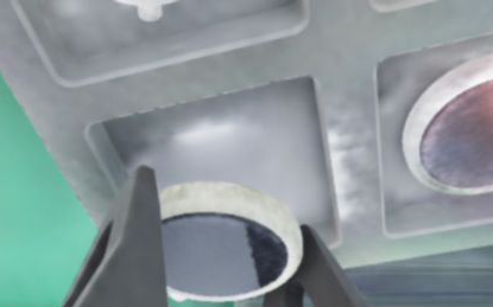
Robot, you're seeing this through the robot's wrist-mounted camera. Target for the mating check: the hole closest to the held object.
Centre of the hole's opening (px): (226, 193)
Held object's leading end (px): (213, 234)
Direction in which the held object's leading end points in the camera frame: [0.04, -0.81, 0.59]
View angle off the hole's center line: 43°
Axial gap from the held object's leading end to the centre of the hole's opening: 21.1 mm
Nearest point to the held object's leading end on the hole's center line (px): (226, 247)
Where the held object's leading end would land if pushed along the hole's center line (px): (213, 179)
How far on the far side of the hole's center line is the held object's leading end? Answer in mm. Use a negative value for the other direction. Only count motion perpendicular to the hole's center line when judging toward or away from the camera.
-5.3
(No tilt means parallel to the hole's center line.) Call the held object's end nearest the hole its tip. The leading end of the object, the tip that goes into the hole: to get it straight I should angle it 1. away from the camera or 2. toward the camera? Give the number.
1
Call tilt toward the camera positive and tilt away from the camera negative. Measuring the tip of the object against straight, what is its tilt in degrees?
+7°
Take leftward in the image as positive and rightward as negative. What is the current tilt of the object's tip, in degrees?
-3°
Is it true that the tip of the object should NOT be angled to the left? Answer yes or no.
no
